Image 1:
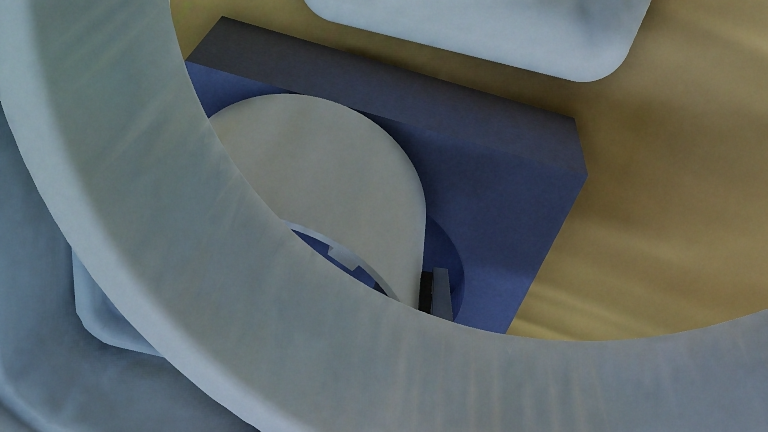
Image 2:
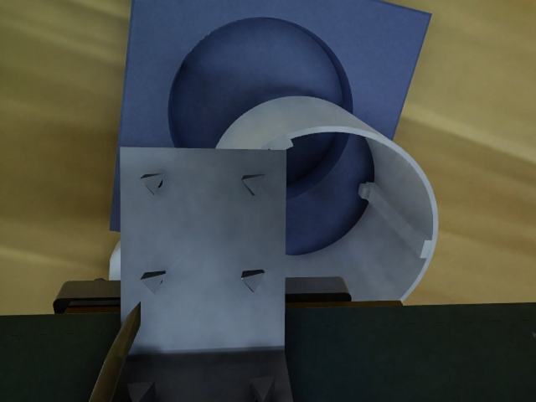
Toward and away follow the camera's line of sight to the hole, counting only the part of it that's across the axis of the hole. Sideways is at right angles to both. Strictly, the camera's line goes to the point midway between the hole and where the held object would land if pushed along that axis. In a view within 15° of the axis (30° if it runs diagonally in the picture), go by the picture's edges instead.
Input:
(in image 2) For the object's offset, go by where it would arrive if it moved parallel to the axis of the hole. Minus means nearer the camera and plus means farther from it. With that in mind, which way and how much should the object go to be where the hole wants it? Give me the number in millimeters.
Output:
-34.7 mm
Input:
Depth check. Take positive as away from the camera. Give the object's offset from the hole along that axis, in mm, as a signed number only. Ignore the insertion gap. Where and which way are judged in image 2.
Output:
+34.7
